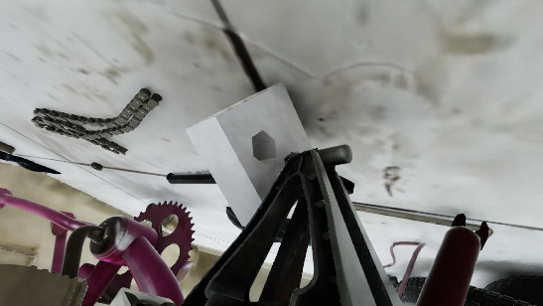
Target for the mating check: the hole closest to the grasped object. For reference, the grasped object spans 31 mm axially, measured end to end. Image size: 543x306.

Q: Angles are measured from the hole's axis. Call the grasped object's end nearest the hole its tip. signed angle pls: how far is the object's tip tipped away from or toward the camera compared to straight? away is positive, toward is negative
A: -6°
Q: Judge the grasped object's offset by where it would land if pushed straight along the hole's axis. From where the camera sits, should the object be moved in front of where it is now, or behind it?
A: in front
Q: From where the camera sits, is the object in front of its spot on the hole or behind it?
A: behind
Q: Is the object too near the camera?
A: No
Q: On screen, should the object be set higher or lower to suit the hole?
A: higher
